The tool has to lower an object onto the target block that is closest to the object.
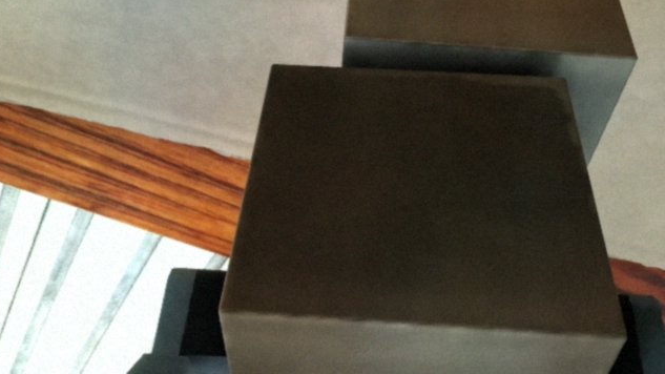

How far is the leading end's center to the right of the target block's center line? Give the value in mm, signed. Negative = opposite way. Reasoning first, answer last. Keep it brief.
Leading end at x=405, y=178, target block at x=463, y=150
Gap along the axis ≈ 6.6 mm
Pushed straight on, it lands at x=405, y=157
Its miss has a component of 58.1 px to the left
Scale that way ≈ 4.41 px/mm
Offset = 58.1 / 4.41 = 13.2 mm
Answer: -13.2
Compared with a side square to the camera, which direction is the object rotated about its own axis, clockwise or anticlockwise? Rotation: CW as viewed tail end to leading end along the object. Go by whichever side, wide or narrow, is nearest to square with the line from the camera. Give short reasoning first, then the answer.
Across its leading end, its midline runs from x=278, y=171 to x=535, y=185
Square to the camera, that would run from x=279, y=177 to x=536, y=179
So it's rolled about 4° clockwise
Answer: clockwise
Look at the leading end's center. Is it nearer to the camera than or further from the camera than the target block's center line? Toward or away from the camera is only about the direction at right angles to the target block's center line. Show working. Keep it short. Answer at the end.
Leading end at x=405, y=178, target block at x=463, y=150
Gap along the axis ≈ 6.6 mm
Pushed straight on, it lands at x=405, y=157
Its miss has a component of 5.0 px further from the camera
Scale that way ≈ 2.99 px/mm
Offset = 5.0 / 2.99 = 1.7 mm
Answer: further
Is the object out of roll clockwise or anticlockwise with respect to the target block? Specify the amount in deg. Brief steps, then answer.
Across its leading end, its midline runs from x=278, y=171 to x=535, y=185
Matched to the target block, that would run from x=278, y=167 to x=534, y=189
So it's rolled about 2° anticlockwise
Answer: anticlockwise, 2°
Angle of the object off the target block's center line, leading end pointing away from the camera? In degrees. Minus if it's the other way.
+4
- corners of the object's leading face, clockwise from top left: x=270, y=62, x=566, y=76, x=511, y=269, x=284, y=255
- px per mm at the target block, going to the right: 4.5
